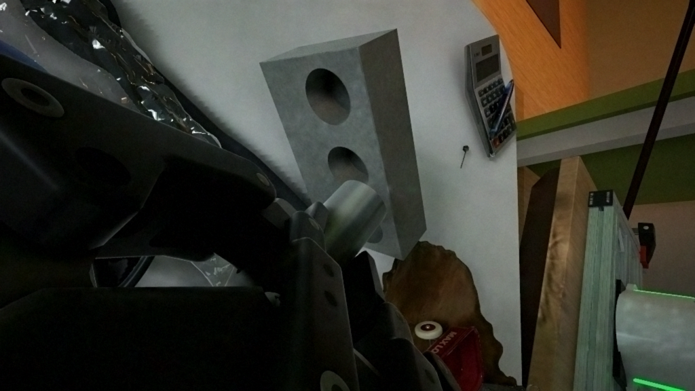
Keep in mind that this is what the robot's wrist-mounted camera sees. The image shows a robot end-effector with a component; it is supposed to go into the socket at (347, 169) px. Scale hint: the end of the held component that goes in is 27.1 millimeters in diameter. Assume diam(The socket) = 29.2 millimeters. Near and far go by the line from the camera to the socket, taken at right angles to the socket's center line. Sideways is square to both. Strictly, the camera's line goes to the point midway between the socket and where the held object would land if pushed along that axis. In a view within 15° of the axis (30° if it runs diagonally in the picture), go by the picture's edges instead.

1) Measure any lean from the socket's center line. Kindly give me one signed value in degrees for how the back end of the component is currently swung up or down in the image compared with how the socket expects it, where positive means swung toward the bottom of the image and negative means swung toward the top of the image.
+4.4°

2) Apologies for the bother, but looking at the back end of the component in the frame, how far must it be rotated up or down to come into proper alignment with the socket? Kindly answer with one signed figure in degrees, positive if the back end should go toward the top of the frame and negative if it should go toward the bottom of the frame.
+4.4°

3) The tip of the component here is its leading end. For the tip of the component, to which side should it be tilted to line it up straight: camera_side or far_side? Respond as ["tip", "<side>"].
["tip", "far_side"]

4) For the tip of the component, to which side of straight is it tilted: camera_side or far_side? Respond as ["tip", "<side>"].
["tip", "camera_side"]

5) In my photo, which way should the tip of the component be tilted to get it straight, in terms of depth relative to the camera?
Away from the camera

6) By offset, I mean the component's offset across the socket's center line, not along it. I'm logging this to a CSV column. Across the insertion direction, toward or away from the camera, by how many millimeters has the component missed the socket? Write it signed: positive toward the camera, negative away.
15

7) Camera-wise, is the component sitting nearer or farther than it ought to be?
nearer

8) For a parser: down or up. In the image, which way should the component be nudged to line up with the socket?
up
